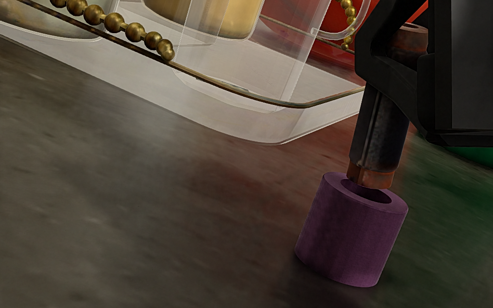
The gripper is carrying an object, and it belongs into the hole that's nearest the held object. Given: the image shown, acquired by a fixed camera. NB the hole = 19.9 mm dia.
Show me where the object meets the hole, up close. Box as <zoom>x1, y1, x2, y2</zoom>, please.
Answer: <zoom>243, 50, 493, 300</zoom>
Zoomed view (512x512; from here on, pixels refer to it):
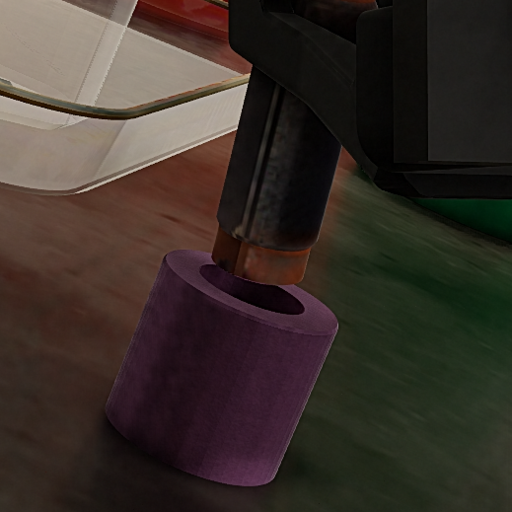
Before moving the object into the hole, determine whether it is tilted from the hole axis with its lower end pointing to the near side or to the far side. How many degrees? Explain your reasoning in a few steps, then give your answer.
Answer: If it were straight, the object would be seen about 76° from end-on
It's seen about 71° from end-on
Its top leans 76 - 71 = 5° to the near side, so its lower end points to the far side
Answer: 5° to the far side
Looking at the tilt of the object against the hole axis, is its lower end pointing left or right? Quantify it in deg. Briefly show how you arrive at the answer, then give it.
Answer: Lower end at x=256, y=269
30 mm back along its center line: x=296, y=107
If it were straight, that would be at x=320, y=112
The difference has a component of 23.7 px left
At about 5.9 px/mm, that's 23.7 / 5.9 = 4.0 mm
Its top leans asin(4.0 / 30) = 8° that way, so its lower end points right
Answer: 8° right
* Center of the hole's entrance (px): x=251, y=289
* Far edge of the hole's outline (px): x=256, y=276
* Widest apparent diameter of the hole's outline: 113 px
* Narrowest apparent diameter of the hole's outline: 28 px
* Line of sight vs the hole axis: 75°
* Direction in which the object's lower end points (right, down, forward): [-0.18, 0.93, 0.32]
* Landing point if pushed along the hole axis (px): x=248, y=287
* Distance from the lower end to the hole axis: 0.6 mm
